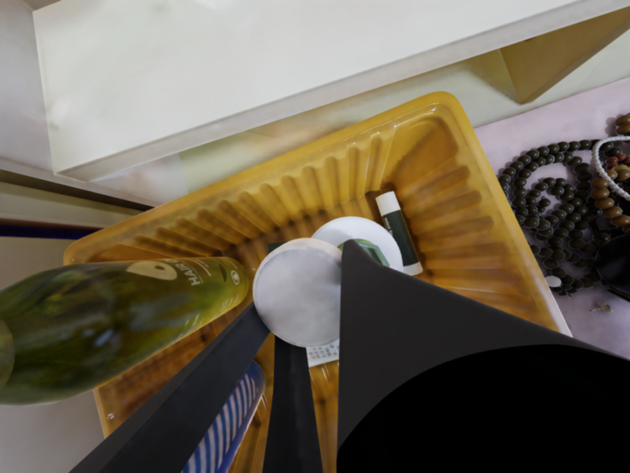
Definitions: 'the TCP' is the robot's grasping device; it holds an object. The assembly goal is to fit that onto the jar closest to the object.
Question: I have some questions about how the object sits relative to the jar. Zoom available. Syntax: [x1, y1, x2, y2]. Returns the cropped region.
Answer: [230, 180, 460, 410]
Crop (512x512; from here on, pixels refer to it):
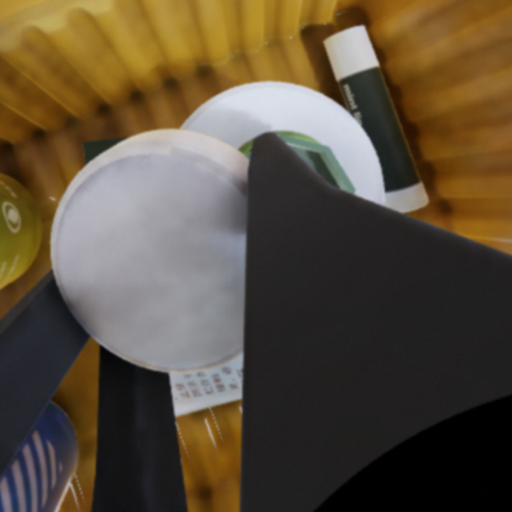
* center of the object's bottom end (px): [177, 235]
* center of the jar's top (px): [291, 198]
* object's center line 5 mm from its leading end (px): [168, 249]
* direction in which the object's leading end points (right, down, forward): [0.22, -0.15, 0.97]
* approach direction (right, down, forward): [0.08, 0.08, 0.99]
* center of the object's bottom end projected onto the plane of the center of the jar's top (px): [192, 213]
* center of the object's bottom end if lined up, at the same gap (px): [319, 214]
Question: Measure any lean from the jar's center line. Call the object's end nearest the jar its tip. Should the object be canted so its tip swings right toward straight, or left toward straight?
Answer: Left
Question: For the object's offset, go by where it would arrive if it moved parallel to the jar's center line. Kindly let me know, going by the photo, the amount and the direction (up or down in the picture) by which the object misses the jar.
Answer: Down, 3.2 mm
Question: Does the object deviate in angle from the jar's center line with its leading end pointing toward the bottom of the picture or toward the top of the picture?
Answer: up
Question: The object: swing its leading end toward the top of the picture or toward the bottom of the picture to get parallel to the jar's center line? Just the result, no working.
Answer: down
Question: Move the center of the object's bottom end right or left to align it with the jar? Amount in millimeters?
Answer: right, 20.5 mm
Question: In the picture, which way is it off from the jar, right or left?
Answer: left
